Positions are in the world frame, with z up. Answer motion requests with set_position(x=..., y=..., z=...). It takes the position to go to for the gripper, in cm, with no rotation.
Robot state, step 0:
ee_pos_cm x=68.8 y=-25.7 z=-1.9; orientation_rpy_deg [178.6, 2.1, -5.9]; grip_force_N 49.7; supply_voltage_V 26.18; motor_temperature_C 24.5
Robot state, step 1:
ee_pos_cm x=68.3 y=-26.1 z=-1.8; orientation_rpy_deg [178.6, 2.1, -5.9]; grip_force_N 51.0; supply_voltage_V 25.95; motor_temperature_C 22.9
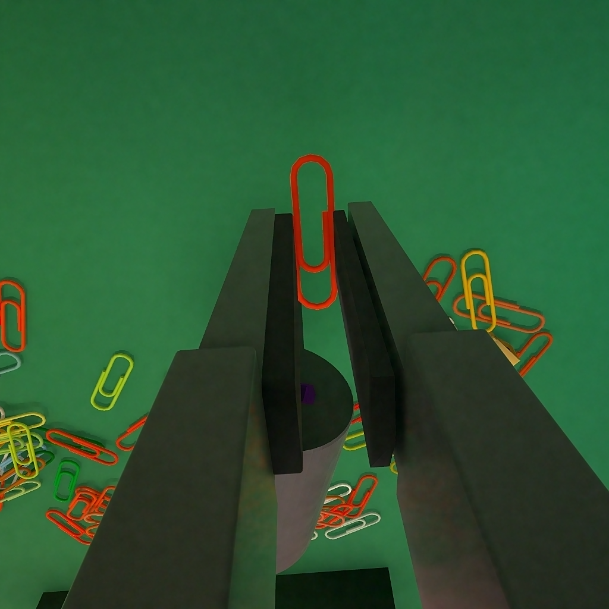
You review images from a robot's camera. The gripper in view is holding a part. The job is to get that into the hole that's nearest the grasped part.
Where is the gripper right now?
x=68.3 y=-26.1 z=-1.8

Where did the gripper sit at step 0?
x=68.8 y=-25.7 z=-1.9
